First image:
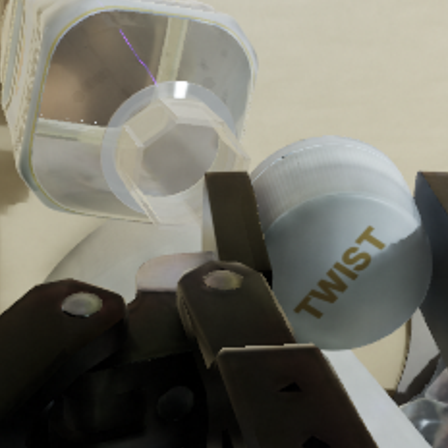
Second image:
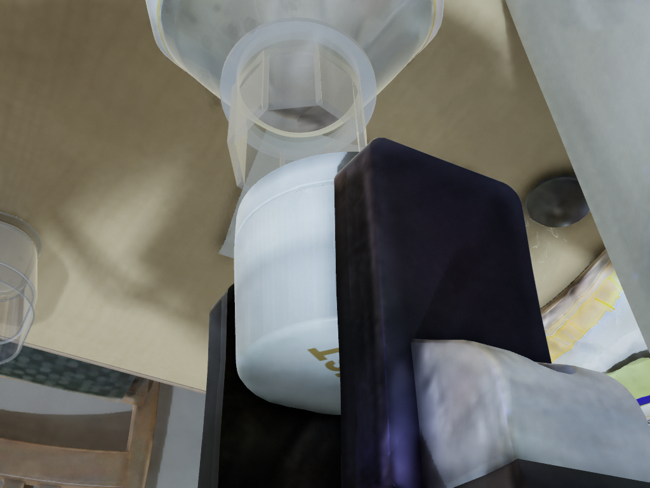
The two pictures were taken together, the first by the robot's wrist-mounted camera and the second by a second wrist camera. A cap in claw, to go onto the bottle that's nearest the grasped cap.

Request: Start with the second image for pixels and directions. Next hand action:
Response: Tilt the cap's rear end 13 degrees towards the camera, pivoting on its leading end. Shift the cap 6.9 mm left and 14.0 mm away from the camera. Then slide it straight on.
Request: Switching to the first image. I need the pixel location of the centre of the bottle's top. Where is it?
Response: [191, 176]
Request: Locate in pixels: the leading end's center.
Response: [320, 216]
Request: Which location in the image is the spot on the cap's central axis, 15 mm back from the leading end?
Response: [335, 255]
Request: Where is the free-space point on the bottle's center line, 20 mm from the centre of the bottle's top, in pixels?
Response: [216, 206]
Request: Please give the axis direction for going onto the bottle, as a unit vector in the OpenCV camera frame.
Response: [-0.17, -0.26, 0.95]
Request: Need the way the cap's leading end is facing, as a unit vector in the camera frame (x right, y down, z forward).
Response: [0.02, -0.36, 0.93]
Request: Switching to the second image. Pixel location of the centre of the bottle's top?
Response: [300, 158]
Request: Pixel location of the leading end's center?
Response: [348, 226]
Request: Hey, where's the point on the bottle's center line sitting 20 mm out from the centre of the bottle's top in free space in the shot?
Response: [302, 234]
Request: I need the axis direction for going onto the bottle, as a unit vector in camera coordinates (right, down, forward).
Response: [-0.04, -0.70, 0.71]
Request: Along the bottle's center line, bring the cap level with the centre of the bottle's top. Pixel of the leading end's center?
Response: [336, 90]
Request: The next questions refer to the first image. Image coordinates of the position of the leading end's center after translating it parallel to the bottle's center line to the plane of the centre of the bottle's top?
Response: [262, 164]
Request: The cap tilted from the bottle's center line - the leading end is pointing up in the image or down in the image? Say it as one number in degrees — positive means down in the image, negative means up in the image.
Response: -6
